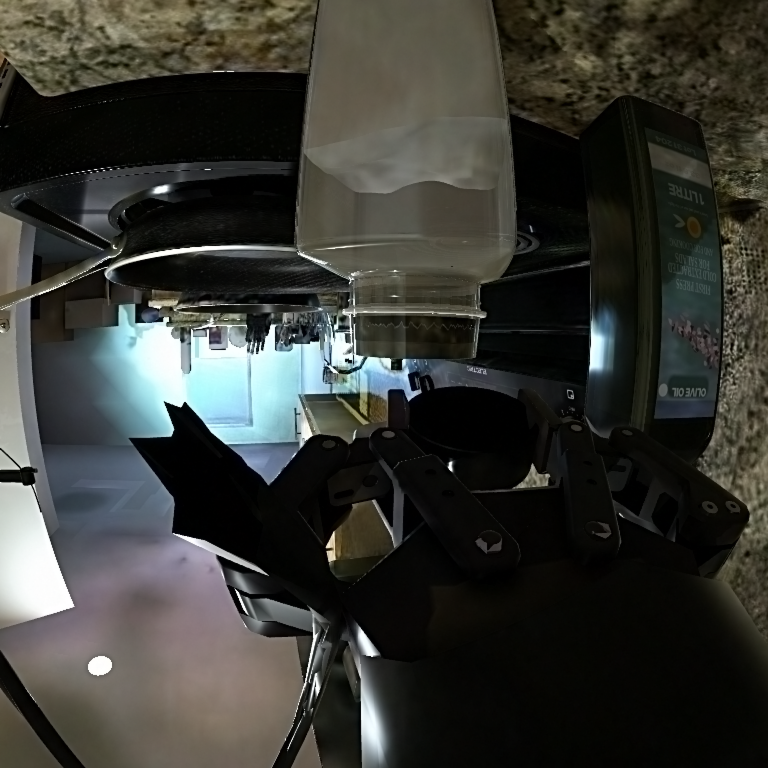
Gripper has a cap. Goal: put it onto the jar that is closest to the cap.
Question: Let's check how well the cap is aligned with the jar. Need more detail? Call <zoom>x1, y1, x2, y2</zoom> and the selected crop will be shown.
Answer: <zoom>230, 170, 700, 640</zoom>
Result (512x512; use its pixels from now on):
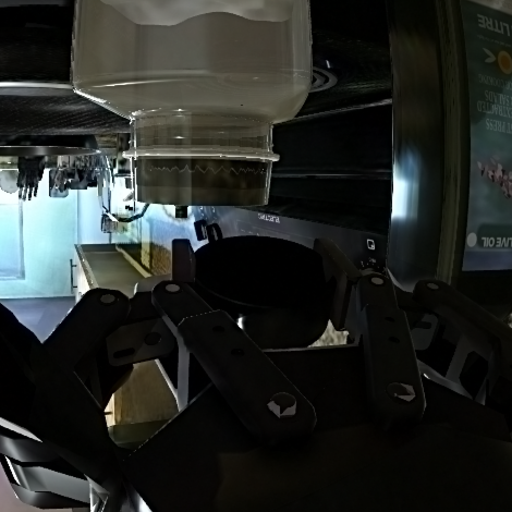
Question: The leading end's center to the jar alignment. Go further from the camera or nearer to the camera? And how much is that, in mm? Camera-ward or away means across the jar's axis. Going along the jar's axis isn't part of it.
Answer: Can't tell exactly from this view: somewhere between 10.0 mm nearer and 7.0 mm further. I'd look again from closer, or from another side.
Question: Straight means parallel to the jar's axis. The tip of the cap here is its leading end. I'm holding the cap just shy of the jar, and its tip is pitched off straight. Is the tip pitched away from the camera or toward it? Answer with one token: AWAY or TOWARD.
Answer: TOWARD
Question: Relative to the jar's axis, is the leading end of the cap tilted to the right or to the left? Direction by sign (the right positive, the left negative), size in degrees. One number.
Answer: 2
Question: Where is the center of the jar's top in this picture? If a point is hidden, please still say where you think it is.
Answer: [200, 201]
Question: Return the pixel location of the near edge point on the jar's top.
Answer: [193, 206]
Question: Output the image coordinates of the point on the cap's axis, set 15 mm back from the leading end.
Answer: [258, 301]
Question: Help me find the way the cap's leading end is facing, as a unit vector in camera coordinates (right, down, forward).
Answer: [0.00, -0.91, -0.41]
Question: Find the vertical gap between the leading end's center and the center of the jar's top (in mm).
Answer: 22.5 mm
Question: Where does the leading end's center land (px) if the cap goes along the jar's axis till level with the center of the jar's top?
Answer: [266, 203]
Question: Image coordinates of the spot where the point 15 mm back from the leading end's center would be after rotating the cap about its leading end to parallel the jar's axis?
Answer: [260, 306]
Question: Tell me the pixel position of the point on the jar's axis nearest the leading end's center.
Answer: [198, 262]
